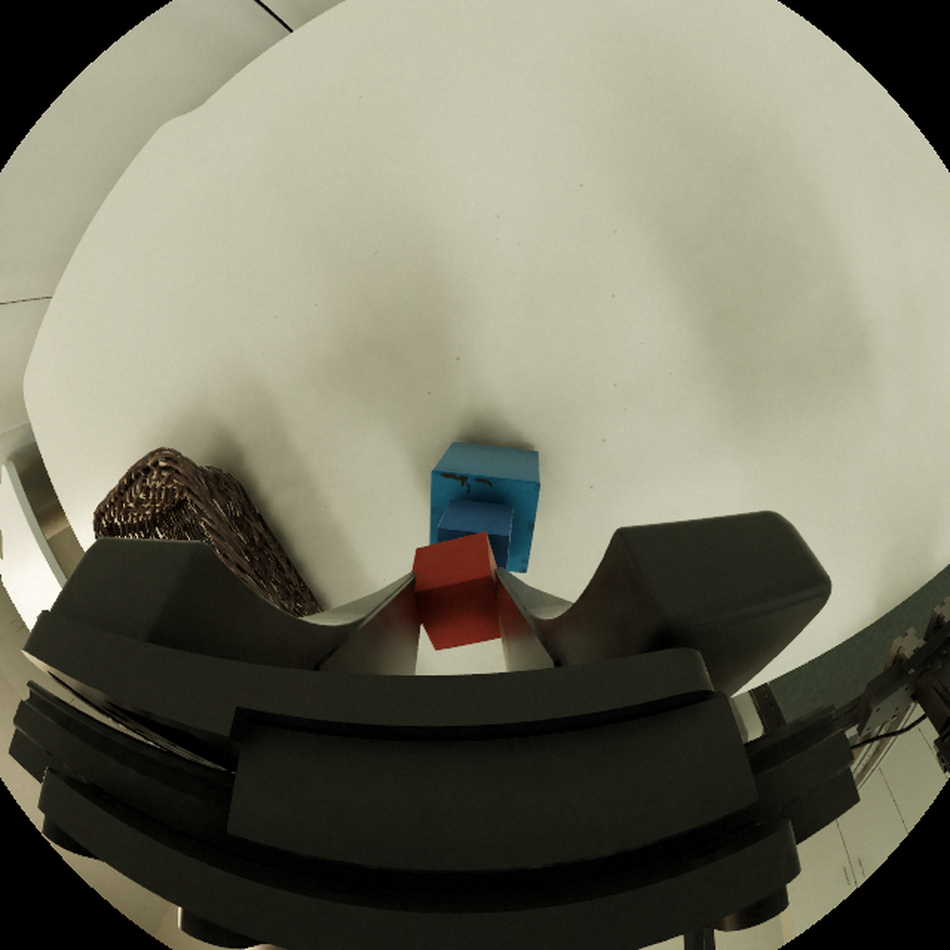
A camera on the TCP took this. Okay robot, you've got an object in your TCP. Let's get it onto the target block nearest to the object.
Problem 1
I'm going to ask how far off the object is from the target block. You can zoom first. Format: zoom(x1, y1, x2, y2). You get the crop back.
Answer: zoom(410, 510, 560, 660)
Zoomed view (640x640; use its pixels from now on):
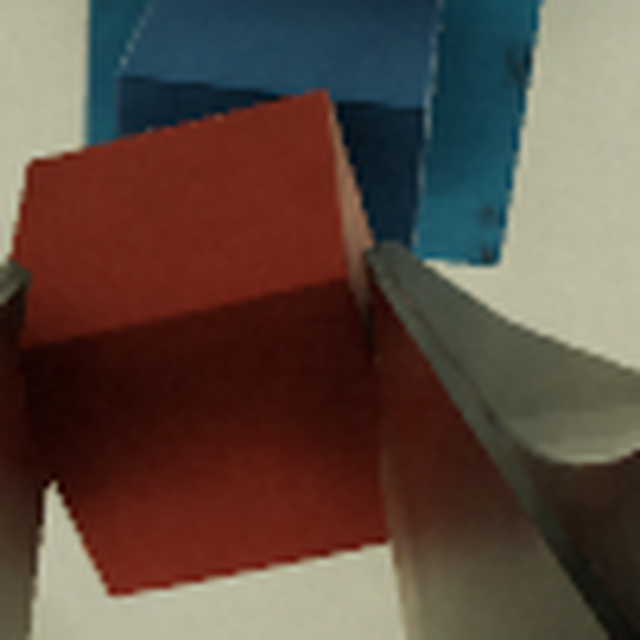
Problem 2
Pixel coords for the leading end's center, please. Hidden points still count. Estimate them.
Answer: [218, 249]
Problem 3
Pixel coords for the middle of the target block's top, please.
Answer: [262, 223]
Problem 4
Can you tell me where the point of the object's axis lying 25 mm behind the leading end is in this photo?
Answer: [218, 424]
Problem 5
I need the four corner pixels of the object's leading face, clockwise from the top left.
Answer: [24, 158], [326, 85], [400, 330], [123, 393]
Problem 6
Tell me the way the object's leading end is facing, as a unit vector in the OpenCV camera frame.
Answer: [-0.03, -0.36, 0.93]
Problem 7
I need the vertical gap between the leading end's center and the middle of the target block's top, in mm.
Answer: 5.0 mm
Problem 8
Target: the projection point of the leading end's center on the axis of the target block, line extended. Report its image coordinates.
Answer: [254, 252]
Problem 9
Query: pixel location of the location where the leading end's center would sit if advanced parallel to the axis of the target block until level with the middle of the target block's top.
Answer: [227, 221]
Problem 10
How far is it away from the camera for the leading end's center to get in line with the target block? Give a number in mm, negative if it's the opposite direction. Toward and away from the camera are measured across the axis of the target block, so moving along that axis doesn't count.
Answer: -0.9
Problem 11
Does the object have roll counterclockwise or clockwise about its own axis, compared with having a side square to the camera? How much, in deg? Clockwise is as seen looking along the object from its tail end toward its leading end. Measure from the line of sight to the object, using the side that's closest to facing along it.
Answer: counterclockwise, 16 degrees
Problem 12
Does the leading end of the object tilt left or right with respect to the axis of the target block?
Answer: left
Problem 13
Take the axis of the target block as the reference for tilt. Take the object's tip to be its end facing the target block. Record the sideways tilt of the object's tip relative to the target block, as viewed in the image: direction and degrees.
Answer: Left, 10°
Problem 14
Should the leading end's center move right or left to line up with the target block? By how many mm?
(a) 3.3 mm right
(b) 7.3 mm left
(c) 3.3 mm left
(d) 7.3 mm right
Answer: a
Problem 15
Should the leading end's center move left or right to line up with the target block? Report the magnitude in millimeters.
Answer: right, 3.3 mm
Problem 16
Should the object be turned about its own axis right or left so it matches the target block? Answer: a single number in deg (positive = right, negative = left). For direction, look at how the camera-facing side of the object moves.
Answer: 18
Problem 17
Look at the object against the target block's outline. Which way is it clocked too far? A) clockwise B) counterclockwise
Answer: B
